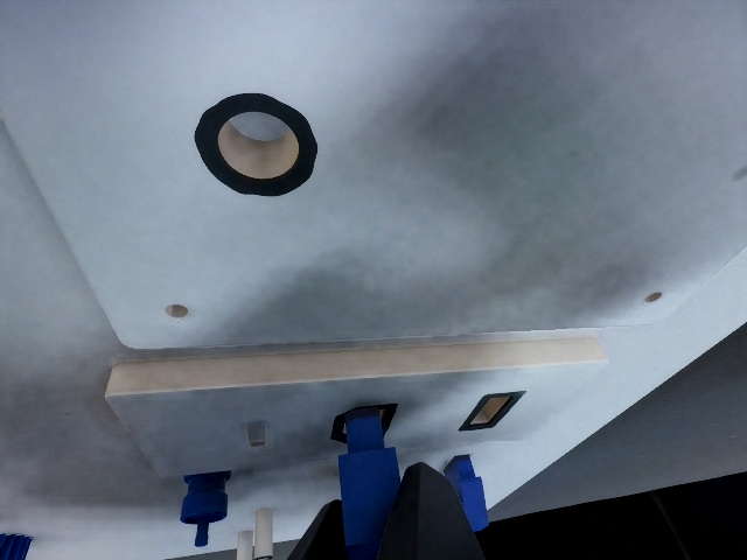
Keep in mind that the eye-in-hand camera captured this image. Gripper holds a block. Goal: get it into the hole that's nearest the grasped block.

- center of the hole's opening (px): [362, 425]
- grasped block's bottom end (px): [362, 423]
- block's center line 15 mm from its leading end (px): [370, 489]
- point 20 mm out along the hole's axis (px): [374, 508]
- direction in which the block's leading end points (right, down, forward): [-0.14, -0.73, 0.67]
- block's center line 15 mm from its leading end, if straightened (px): [372, 489]
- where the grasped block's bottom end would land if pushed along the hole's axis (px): [360, 412]
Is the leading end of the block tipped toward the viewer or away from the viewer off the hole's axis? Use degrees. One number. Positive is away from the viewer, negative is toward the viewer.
1.0
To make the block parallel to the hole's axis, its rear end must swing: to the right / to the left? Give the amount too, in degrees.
1.1° right
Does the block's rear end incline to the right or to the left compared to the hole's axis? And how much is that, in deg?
1.1° left
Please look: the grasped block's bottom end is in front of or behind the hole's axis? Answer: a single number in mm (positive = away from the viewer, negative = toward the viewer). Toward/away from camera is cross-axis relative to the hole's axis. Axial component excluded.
-8.8
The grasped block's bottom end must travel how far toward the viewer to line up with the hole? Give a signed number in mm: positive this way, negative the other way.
-8.8
